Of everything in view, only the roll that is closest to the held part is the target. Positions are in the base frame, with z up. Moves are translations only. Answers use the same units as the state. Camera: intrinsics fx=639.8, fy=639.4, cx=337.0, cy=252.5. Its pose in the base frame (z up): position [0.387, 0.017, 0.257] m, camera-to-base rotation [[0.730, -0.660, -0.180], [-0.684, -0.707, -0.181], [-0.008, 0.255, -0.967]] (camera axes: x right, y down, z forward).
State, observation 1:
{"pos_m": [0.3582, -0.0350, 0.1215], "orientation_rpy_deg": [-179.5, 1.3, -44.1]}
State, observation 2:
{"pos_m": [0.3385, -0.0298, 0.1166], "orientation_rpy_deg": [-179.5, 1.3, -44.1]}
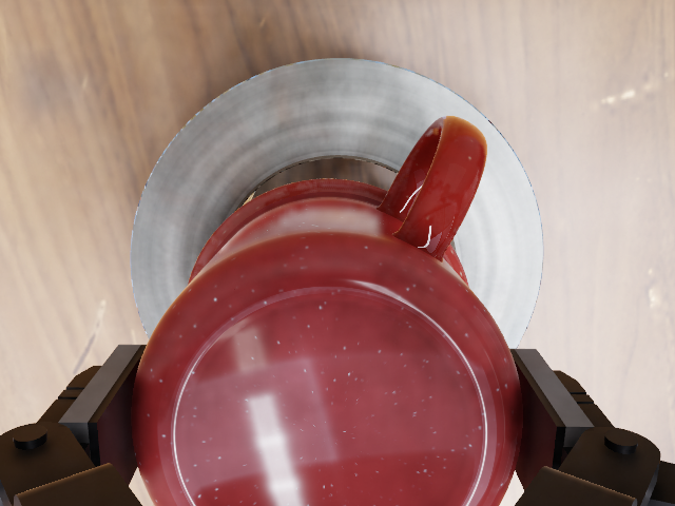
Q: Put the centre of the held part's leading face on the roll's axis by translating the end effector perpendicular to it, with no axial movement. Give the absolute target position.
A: [0.3473, -0.0236, 0.1166]

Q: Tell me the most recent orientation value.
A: [-179.5, 1.3, -44.1]

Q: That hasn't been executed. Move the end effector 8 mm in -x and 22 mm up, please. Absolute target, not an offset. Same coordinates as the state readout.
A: [0.3305, -0.0298, 0.1386]
